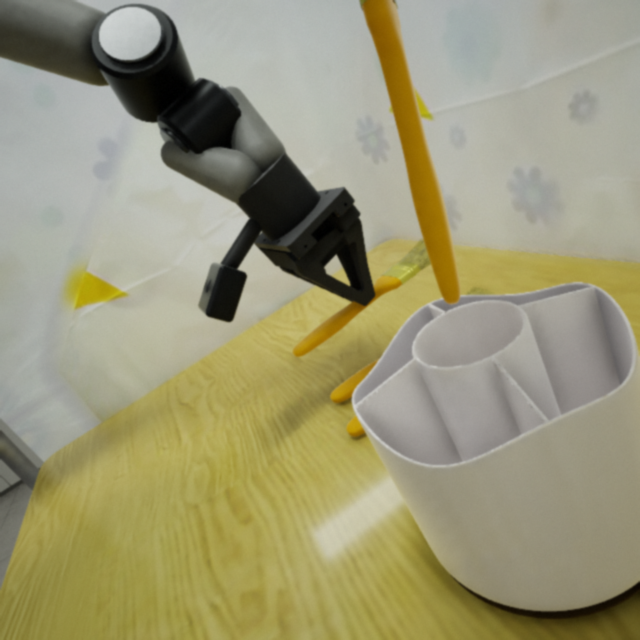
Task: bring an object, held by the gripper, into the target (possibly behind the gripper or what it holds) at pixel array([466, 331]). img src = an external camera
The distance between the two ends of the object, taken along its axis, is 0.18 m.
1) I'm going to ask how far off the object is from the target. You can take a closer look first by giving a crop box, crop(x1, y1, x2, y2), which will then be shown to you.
crop(320, 170, 580, 430)
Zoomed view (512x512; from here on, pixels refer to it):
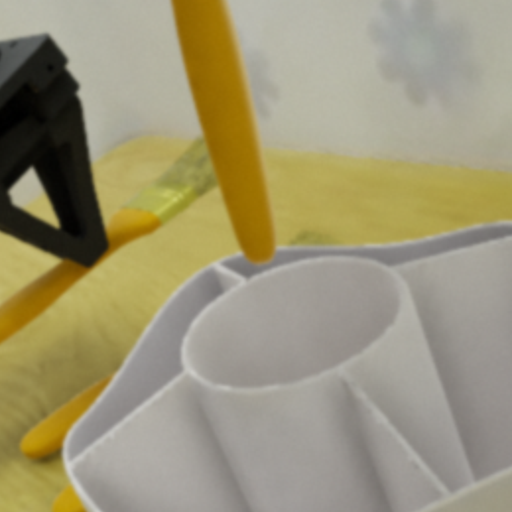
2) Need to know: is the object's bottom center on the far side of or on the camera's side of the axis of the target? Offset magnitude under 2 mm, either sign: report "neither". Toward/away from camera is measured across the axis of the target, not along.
neither
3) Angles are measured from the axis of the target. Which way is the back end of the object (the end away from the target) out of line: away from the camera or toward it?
Away from the camera
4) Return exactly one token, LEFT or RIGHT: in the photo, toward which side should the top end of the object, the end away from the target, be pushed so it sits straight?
LEFT
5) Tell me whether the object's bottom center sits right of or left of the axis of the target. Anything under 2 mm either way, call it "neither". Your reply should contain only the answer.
neither
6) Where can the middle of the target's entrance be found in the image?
[287, 318]
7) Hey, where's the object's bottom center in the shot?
[263, 258]
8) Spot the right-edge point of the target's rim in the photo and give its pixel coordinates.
[395, 279]
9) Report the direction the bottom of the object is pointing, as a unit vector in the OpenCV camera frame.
[0.32, 0.89, 0.32]
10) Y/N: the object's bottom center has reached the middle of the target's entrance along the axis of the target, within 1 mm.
no
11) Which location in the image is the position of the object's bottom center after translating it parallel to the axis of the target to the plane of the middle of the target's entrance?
[287, 318]
